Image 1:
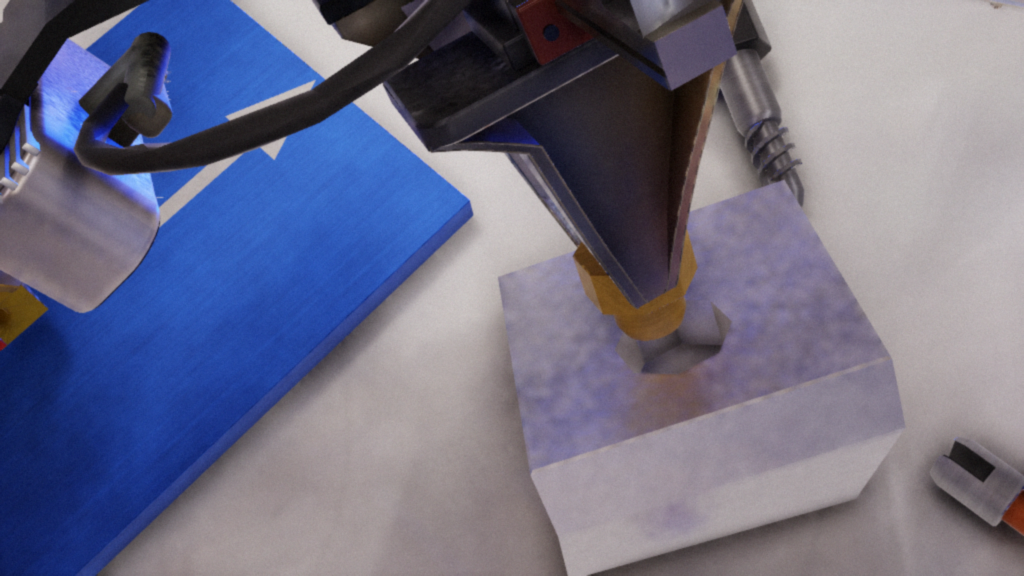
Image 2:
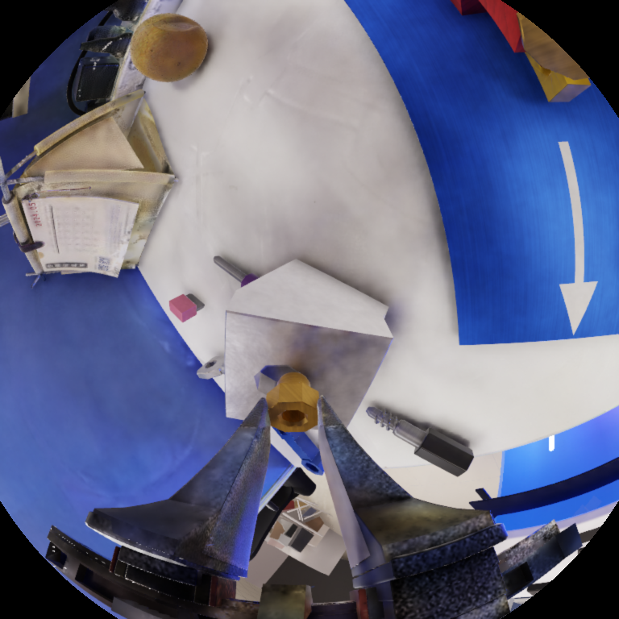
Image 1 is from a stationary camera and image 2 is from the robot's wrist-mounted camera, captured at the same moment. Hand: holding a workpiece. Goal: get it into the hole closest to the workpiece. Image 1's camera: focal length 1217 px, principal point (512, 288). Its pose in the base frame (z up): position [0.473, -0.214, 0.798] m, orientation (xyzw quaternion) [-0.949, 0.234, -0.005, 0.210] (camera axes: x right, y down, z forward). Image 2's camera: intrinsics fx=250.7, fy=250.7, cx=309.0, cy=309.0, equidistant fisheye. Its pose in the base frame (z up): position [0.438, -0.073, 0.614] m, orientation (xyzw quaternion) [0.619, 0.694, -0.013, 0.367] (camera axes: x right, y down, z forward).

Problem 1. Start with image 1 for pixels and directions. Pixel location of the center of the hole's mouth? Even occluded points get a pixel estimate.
(672, 335)
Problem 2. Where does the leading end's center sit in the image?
(653, 321)
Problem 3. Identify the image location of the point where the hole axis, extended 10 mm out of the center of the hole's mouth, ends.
(661, 300)
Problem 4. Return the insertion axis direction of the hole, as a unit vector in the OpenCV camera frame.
[0.32, 0.77, 0.55]
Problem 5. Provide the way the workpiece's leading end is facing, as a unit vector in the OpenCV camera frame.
[0.30, 0.79, 0.54]
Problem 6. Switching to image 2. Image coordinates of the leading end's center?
(293, 381)
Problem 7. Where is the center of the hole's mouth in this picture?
(279, 383)
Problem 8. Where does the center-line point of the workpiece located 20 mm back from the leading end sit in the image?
(293, 415)
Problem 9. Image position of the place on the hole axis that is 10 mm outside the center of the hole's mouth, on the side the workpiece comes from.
(278, 398)
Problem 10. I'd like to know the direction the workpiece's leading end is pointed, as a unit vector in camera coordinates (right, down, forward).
[-0.03, -0.51, 0.86]
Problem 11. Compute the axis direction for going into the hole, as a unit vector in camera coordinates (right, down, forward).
[-0.02, -0.49, 0.87]
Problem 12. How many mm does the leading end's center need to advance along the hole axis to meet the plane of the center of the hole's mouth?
0.4 mm
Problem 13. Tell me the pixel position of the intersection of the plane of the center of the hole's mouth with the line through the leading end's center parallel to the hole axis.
(293, 381)
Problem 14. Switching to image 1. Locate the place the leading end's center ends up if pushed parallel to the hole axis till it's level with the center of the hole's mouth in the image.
(654, 322)
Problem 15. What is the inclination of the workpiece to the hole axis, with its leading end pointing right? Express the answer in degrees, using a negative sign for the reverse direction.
-1.1
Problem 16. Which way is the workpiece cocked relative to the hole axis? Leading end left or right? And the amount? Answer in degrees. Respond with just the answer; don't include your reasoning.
Left, 1.1°
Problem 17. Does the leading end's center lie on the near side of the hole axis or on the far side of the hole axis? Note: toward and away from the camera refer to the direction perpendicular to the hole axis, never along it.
Far side
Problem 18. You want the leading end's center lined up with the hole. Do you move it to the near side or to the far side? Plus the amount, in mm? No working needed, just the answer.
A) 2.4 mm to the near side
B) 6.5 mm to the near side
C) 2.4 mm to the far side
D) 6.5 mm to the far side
B
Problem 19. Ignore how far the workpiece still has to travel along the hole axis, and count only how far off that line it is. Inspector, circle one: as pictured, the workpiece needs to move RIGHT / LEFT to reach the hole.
Right
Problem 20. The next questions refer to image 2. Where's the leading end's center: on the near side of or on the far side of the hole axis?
Near side
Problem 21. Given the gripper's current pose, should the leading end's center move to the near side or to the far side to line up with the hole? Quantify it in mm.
Far side, 2.1 mm
